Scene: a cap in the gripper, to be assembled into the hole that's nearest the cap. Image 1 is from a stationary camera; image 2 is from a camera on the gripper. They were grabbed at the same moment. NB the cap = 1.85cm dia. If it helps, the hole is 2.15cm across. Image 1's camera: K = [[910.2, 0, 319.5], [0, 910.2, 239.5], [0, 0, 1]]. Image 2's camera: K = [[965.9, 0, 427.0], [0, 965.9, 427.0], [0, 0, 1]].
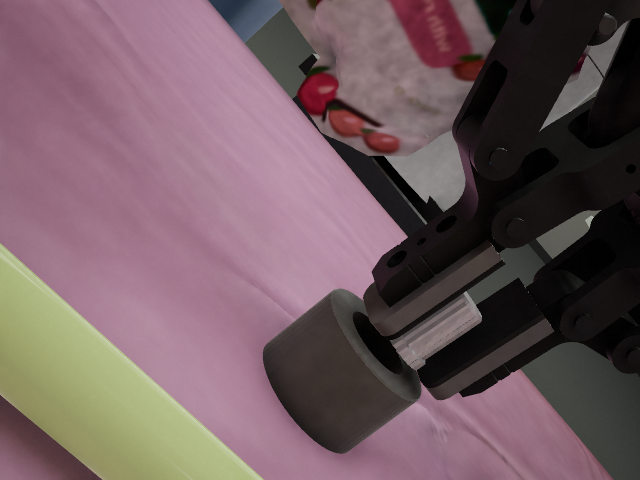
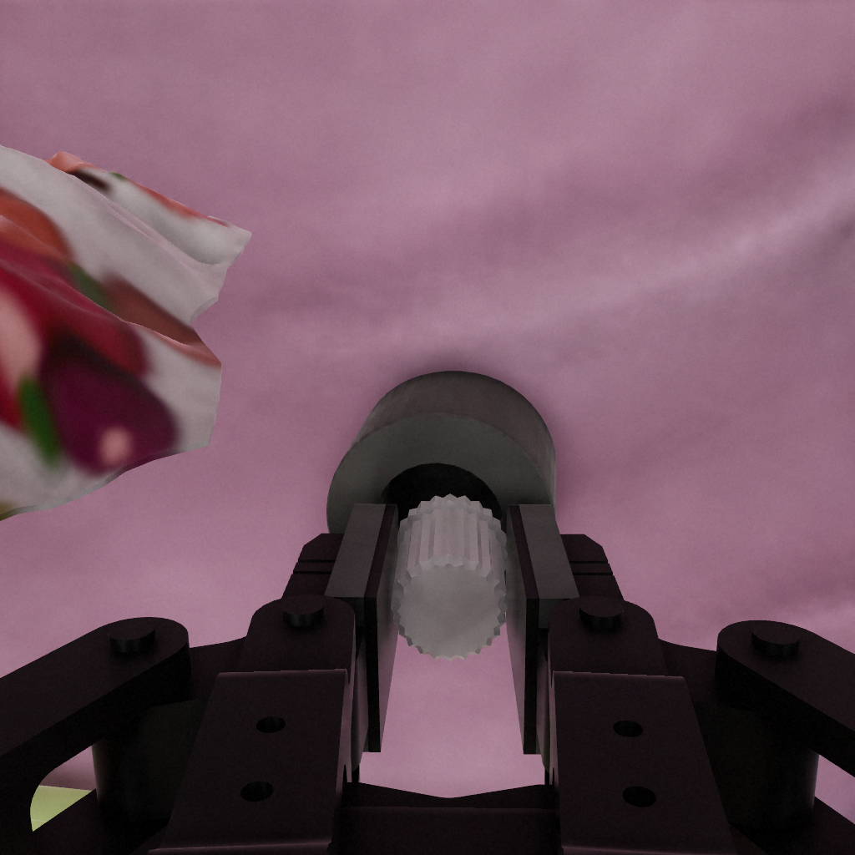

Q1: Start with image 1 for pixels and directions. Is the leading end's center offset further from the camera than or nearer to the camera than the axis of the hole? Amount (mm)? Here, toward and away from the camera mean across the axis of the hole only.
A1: 1 mm nearer
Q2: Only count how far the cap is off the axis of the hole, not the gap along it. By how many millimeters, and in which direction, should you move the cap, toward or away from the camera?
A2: 1 mm away from the camera
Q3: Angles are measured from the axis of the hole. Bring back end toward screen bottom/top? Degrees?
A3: Toward screen top, 3.1°
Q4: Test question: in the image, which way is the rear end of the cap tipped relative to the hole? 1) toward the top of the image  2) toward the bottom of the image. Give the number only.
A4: 2
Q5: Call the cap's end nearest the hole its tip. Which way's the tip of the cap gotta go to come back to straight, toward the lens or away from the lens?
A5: Away
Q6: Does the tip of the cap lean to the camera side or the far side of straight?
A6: It leans to the camera side, by 6.4°.
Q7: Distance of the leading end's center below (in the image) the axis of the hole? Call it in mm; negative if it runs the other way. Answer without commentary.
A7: 3
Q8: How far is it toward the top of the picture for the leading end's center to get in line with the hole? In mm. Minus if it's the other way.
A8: 3
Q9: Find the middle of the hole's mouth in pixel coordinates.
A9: (377, 342)
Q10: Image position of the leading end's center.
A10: (397, 342)
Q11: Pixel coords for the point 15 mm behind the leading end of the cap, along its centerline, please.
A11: (441, 312)
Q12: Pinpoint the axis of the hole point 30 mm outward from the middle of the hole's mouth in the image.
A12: (461, 278)
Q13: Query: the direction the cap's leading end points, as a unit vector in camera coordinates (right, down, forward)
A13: [-0.80, 0.57, 0.16]
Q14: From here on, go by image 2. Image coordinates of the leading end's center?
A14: (450, 547)
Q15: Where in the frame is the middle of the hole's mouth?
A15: (438, 523)
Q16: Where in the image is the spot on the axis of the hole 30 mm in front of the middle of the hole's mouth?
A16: (412, 614)
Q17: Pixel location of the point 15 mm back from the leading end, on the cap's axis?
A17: (449, 586)
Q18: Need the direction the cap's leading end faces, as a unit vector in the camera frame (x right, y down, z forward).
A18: [0.03, -0.26, 0.96]
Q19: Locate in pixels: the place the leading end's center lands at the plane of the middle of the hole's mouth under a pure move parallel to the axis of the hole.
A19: (453, 535)
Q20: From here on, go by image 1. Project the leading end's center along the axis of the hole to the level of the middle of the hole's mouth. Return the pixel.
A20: (384, 352)
